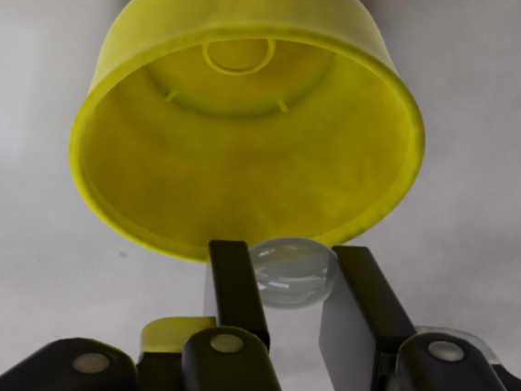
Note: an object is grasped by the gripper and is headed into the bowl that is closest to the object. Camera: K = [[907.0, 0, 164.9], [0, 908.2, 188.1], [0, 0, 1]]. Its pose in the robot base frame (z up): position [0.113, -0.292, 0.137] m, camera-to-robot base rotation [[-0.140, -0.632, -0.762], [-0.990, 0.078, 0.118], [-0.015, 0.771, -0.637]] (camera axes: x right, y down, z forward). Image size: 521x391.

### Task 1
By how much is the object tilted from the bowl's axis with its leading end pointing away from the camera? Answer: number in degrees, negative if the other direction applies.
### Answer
-3

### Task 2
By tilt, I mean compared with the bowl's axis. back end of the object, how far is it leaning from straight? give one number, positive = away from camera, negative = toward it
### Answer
+3°

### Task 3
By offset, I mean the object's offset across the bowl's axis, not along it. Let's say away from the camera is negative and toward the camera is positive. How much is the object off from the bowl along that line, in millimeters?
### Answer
-22 mm

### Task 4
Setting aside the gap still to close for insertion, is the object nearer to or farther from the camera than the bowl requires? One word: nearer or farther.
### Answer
farther

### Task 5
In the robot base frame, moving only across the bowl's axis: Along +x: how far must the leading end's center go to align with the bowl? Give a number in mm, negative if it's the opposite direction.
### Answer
22

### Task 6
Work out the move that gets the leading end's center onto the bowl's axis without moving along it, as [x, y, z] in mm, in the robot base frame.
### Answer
[22.0, 5.9, 0.0]

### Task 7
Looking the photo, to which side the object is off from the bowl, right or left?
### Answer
Right

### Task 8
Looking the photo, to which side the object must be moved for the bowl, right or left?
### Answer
Left

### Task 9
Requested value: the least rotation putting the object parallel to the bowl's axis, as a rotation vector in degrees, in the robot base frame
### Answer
[1, 3, 0]

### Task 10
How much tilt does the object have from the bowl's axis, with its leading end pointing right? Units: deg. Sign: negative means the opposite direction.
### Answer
1

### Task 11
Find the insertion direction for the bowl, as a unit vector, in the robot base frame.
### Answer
[0.00, 0.00, -1.00]

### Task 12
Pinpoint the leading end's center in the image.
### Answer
(287, 259)

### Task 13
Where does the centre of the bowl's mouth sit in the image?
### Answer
(245, 166)

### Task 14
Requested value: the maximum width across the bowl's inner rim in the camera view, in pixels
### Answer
335

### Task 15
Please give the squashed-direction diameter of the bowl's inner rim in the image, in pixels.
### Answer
219

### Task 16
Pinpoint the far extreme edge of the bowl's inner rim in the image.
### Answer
(254, 261)

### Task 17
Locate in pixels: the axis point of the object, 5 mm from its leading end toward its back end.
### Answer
(288, 282)

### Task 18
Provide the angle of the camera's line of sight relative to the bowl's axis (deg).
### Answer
49

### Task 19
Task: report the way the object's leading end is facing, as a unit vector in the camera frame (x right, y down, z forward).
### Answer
[0.02, -0.81, 0.59]

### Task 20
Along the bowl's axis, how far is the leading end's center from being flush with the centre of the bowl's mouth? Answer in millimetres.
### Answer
4 mm

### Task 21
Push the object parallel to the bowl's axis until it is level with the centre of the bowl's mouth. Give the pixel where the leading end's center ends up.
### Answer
(285, 241)

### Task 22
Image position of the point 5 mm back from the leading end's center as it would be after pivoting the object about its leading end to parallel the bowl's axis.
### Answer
(289, 282)

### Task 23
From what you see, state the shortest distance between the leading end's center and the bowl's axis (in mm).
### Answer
23
